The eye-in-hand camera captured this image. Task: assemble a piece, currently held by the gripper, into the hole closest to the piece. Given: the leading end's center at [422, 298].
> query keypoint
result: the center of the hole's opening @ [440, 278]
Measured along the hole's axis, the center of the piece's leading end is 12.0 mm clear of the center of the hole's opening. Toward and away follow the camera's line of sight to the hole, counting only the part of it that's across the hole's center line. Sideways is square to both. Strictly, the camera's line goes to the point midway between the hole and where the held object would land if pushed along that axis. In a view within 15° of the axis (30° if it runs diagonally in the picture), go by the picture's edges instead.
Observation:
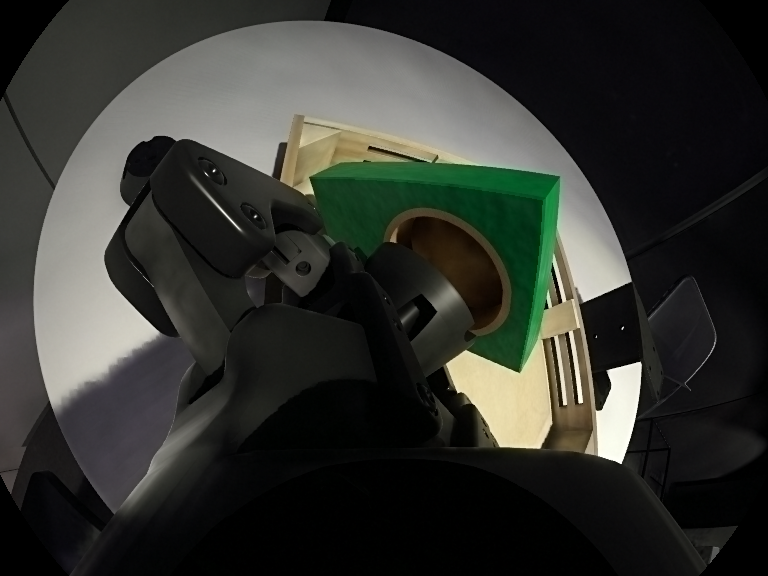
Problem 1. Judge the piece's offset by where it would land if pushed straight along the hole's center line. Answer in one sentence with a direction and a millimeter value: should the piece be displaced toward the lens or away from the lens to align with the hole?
It should be displaced 4.8 mm toward the lens.

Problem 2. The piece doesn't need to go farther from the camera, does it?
No, it doesn't.

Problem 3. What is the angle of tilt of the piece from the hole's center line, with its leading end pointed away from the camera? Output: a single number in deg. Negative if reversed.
-14.1

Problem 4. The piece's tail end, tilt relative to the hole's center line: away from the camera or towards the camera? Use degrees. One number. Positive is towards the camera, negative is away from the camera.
-14.1

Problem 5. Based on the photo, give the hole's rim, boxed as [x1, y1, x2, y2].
[389, 216, 502, 330]

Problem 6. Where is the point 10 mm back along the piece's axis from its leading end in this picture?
[407, 312]

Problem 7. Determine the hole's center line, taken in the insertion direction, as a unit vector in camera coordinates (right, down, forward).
[0.65, -0.56, 0.51]

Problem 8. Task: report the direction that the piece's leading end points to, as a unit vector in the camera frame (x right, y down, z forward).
[0.72, -0.63, 0.29]

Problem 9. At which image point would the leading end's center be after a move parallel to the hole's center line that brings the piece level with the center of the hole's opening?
[436, 283]
